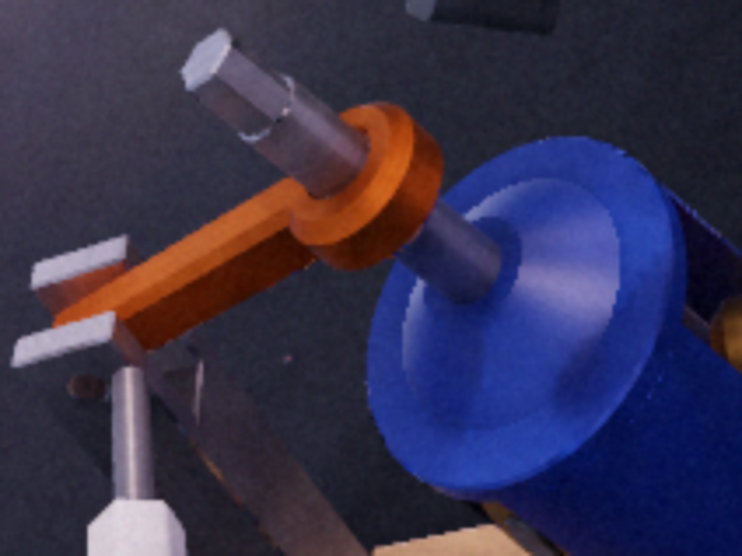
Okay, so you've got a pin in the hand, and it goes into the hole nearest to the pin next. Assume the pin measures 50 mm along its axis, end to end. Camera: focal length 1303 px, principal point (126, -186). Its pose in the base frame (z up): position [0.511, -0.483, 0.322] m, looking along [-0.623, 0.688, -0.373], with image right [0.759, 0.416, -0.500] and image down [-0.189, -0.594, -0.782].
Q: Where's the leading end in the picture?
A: (130, 376)
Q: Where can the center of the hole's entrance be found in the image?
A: (89, 388)
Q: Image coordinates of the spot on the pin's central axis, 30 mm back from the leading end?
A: (136, 539)
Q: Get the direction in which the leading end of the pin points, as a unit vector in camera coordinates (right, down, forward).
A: [-0.03, -0.39, 0.92]
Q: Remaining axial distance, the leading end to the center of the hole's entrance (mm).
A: 2 mm
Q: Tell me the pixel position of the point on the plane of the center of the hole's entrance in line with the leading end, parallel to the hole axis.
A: (131, 366)
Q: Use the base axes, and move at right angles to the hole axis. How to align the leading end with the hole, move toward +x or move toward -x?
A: -x
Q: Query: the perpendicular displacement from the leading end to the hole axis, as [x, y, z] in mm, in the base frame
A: [-9.2, -3.3, -2.4]
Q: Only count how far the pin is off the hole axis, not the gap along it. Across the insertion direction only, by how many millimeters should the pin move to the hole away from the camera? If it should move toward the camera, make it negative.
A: +8 mm
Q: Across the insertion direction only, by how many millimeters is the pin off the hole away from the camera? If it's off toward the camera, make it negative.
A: -8 mm
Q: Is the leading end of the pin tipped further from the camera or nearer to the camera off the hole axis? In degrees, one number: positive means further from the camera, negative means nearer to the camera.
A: 8
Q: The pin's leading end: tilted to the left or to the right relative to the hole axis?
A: Left
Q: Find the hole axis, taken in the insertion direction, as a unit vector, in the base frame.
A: [-0.34, 0.94, 0.00]
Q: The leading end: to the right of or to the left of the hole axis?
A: Right
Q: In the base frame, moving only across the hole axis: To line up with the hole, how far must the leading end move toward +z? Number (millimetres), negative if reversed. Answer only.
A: -2
